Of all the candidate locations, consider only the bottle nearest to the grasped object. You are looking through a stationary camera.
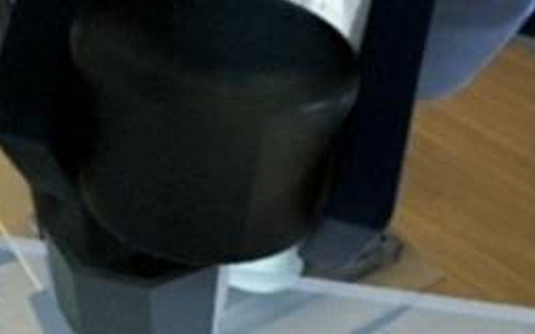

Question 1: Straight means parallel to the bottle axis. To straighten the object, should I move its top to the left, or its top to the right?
Top to the left
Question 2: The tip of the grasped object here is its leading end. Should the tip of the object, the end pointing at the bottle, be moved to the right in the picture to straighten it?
Yes
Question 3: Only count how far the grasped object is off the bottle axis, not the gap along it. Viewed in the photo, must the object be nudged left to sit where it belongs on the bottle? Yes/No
Yes
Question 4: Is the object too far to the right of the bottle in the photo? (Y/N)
Y
